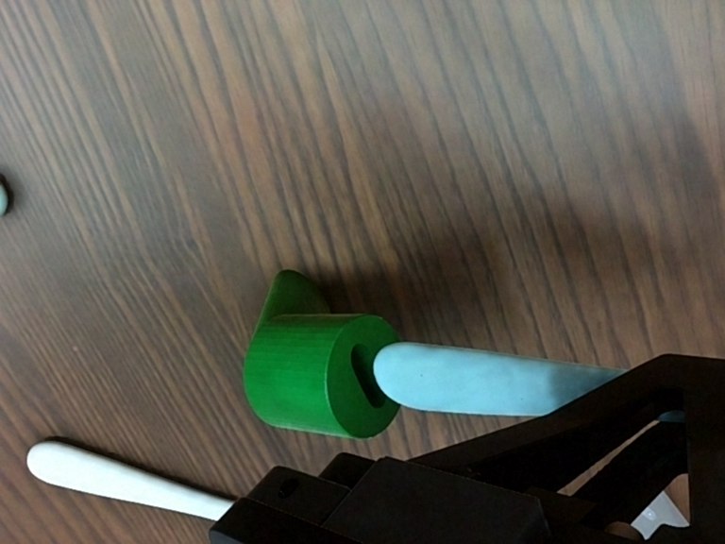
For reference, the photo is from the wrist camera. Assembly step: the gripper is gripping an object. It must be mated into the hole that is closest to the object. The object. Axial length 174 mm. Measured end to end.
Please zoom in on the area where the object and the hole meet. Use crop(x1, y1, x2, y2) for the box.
crop(240, 174, 610, 544)
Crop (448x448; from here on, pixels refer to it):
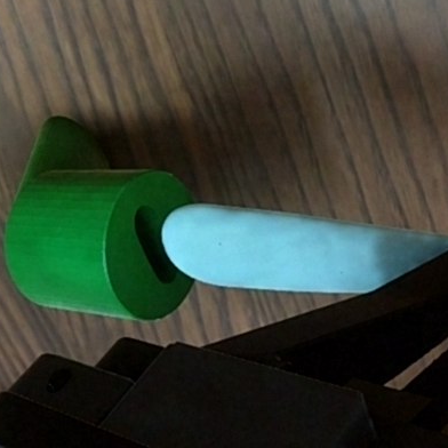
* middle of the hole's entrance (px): [156, 245]
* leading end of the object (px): [166, 241]
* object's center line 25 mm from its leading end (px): [259, 249]
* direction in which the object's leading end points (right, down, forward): [-0.82, 0.00, 0.57]
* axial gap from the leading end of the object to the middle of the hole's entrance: 13 mm
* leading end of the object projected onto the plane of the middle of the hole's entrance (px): [128, 238]
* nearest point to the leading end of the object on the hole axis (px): [194, 247]
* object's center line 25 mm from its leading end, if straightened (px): [253, 247]
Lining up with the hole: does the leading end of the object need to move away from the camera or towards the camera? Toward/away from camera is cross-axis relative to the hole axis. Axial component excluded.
away
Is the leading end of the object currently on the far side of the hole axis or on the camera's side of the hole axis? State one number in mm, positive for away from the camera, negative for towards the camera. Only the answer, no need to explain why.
-11
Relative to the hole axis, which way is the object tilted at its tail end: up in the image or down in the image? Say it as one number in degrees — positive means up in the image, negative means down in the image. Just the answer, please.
-1
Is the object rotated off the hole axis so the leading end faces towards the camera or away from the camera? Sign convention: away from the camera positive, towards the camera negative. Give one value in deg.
-7
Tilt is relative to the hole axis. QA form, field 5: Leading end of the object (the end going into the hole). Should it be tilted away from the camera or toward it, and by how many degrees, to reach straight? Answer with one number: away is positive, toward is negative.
7°
